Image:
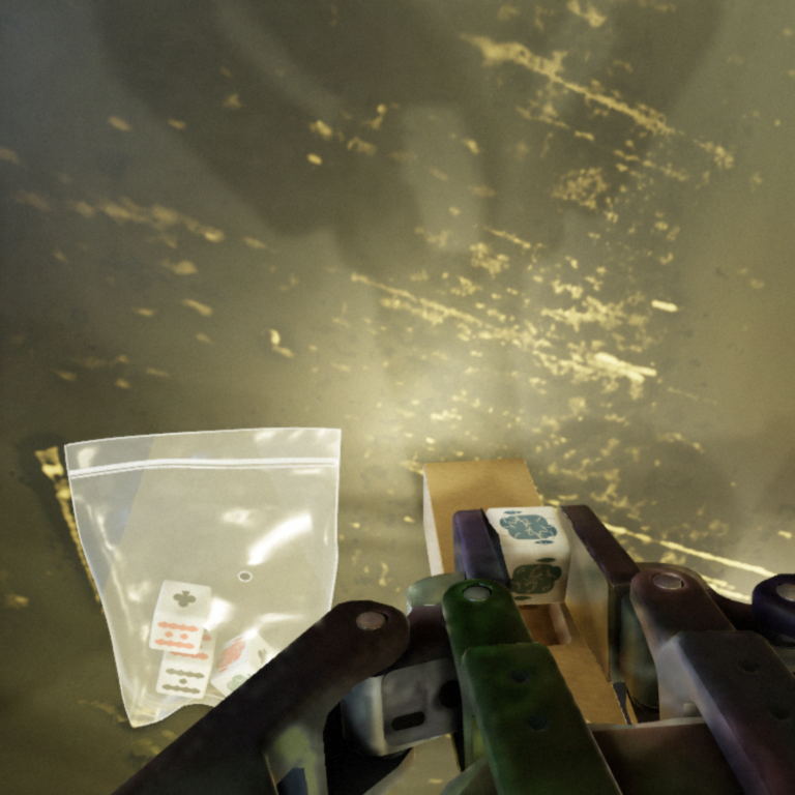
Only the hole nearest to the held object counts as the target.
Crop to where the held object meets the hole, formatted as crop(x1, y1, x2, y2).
crop(400, 460, 610, 670)
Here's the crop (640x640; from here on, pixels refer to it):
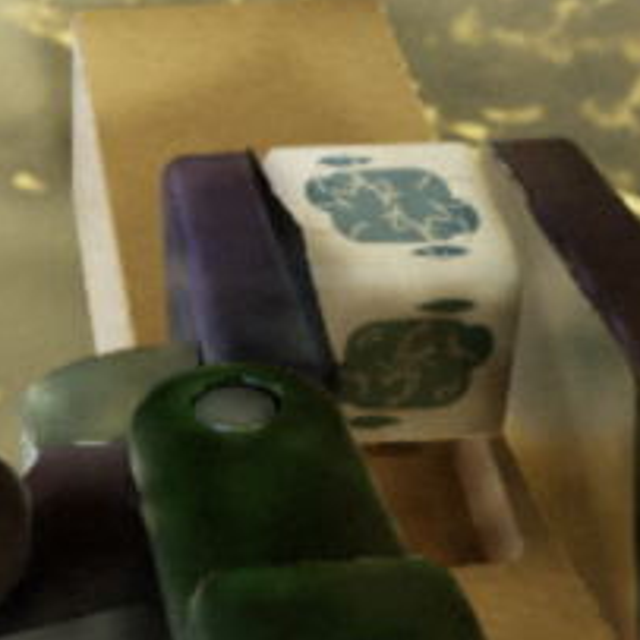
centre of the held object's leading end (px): (373,371)
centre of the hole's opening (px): (362,467)
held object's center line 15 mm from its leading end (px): (393,213)
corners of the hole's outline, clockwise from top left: (209,381), (460,365), (530,561), (251,580)
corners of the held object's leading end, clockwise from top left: (248,305), (450,297), (507,444), (288,453)
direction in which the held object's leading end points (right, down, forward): [-0.02, 0.88, 0.47]
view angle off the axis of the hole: 45°
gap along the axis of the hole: 0.8 cm
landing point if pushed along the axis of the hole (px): (366,448)
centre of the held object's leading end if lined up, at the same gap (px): (368,390)

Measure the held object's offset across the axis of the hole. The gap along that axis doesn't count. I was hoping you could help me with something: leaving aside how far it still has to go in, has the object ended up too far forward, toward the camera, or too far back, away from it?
back

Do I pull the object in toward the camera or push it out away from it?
Pull it in toward the camera, 2 mm.

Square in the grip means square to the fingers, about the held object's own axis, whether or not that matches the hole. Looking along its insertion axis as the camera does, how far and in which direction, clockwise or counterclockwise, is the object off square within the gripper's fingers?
It's 2° counterclockwise off square in the fingers.

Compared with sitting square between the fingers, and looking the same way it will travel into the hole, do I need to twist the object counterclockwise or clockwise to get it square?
clockwise

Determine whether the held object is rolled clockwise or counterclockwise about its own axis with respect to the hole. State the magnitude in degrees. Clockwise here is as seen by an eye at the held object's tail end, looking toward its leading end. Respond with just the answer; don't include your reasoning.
counterclockwise, 1°
